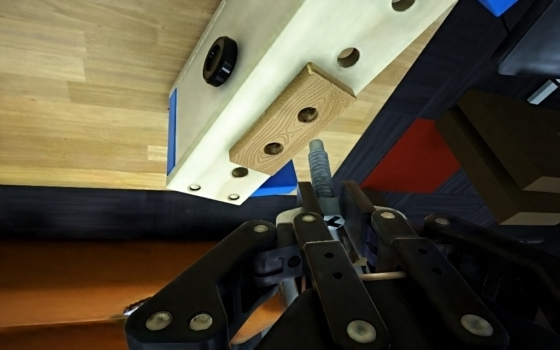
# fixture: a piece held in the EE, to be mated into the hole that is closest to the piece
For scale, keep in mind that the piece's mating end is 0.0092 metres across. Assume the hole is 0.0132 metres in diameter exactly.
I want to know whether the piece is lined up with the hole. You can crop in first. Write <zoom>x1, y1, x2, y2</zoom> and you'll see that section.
<zoom>240, 90, 360, 210</zoom>
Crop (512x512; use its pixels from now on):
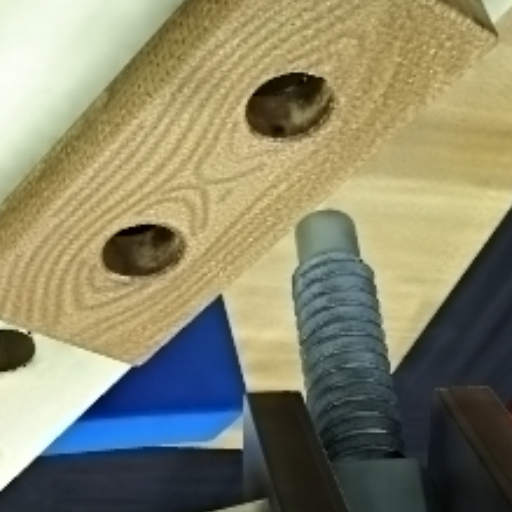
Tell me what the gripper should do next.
Tilt the piece's rear end 6.9° right, pivoting on its leading end. Shift the piece 1.9 mm away from the camera. Then push it straight in.
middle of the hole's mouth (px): (289, 108)
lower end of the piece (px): (324, 227)
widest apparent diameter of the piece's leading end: 62 px
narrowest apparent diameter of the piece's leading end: 39 px
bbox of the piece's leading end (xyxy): [293, 207, 354, 246]
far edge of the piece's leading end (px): (330, 245)
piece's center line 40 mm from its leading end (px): (363, 478)
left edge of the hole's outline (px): (247, 122)
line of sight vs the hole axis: 45.6°
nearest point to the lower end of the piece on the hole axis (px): (330, 234)
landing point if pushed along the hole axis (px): (283, 100)
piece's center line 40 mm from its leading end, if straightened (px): (402, 470)
